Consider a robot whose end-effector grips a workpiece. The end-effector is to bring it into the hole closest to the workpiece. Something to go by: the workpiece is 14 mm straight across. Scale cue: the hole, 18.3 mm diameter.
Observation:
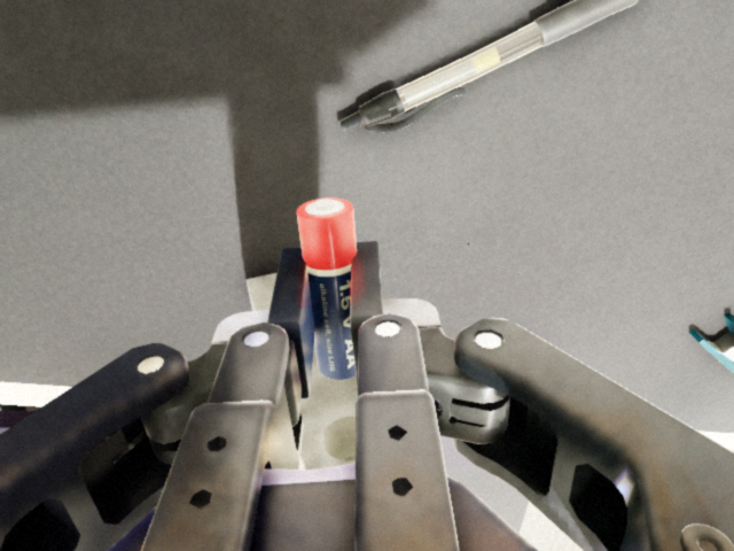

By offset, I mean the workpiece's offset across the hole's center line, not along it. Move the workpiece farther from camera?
No
